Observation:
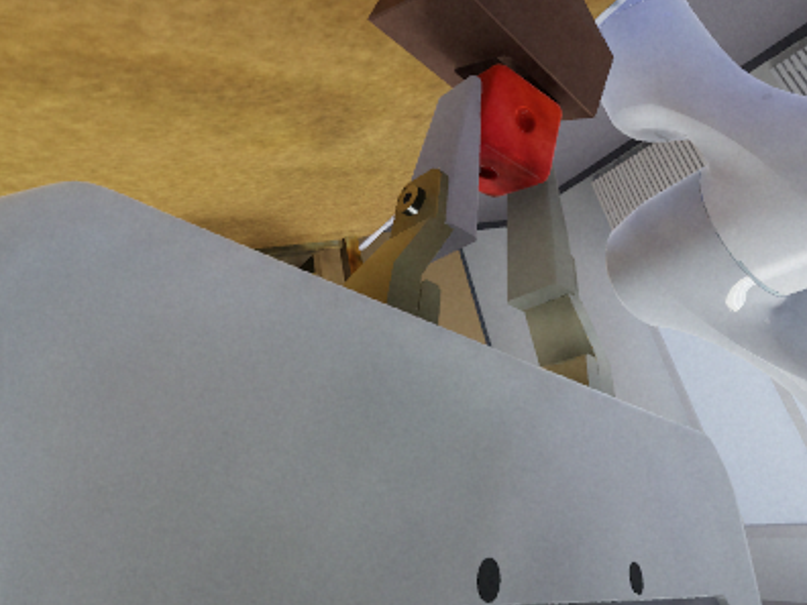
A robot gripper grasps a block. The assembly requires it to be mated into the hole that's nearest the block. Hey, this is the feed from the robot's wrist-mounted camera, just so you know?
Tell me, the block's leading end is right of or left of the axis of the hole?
right

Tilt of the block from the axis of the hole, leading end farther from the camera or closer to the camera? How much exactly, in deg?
9° farther

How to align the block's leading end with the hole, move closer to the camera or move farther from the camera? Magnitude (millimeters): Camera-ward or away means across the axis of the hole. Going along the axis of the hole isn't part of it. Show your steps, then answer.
Leading end at (506, 98), hole at (506, 87)
Gap along the axis ≈ 8.2 mm
Pushed straight in, it lands at (513, 81)
Its miss has a component of 8.0 px closer to the camera
Scale that way ≈ 1.18 px/mm
Offset = 8.0 / 1.18 = 6.8 mm
So: 6.8 mm farther

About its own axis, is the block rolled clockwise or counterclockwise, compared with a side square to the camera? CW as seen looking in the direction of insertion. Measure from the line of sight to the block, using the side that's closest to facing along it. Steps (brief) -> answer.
Across its leading end, its midline runs from (473, 75) to (536, 119)
Square to the camera, that would run from (466, 87) to (546, 110)
So it's rolled about 31° clockwise
So: clockwise

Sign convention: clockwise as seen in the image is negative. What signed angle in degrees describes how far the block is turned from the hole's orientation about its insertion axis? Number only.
9

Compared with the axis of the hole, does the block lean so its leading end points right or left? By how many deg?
5° left

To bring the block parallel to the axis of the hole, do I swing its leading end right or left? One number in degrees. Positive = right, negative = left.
+5
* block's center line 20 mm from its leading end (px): (494, 140)
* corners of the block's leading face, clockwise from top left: (450, 91), (500, 58), (565, 106), (510, 131)
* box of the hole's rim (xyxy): [451, 54, 562, 113]
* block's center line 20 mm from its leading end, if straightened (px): (488, 142)
